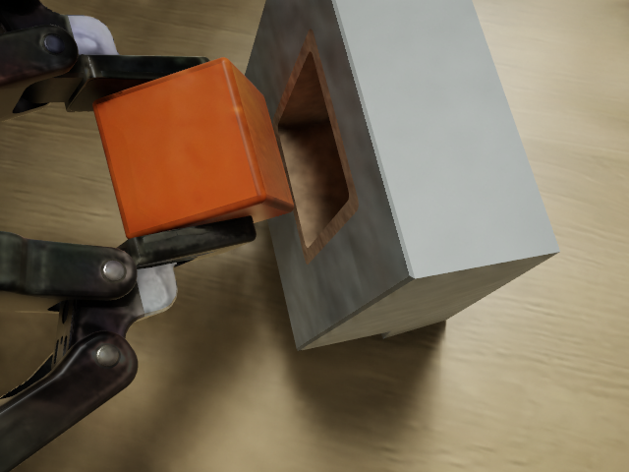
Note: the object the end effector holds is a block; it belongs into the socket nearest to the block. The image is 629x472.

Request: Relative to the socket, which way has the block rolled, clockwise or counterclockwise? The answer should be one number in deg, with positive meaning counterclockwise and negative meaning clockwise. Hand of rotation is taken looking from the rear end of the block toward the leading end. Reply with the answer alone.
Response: -11
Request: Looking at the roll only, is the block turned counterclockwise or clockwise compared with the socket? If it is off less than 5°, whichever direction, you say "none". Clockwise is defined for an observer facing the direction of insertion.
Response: Clockwise
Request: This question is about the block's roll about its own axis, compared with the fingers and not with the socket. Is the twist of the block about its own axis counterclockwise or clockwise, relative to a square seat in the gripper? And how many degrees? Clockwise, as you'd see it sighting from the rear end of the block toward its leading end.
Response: Clockwise, 1°
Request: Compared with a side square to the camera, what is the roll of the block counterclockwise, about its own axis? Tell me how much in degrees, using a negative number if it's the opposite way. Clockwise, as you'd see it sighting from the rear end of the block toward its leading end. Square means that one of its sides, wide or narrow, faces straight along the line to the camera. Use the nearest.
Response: 14
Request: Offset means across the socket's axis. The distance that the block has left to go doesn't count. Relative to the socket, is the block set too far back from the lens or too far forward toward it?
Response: Too far back from the lens, 2.9 mm.
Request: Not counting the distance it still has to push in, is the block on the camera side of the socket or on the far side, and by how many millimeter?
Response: On the far side, 2.9 mm.
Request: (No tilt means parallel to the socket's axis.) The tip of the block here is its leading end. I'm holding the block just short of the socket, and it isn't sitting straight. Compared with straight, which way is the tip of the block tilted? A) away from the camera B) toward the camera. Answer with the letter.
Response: B
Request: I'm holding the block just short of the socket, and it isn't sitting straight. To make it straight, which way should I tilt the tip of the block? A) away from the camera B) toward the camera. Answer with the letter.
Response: A
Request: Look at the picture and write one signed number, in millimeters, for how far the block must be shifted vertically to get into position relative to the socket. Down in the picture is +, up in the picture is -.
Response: +5.8 mm
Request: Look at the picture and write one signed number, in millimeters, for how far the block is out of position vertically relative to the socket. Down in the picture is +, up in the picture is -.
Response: -5.8 mm
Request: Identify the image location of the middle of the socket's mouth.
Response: [308, 156]
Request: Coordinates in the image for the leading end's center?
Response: [265, 140]
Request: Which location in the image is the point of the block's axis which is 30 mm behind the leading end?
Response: [168, 170]
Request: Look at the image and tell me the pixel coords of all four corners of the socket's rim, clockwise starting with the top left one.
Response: [310, 47], [350, 197], [306, 249], [276, 126]
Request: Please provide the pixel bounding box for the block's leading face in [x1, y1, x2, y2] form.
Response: [227, 53, 296, 211]
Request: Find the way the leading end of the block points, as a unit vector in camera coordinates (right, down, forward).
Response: [0.95, -0.27, -0.15]
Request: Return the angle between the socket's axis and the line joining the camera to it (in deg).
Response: 71°
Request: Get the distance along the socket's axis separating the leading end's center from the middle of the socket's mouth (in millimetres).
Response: 11.2 mm
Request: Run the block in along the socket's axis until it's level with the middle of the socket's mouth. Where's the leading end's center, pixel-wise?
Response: [303, 136]
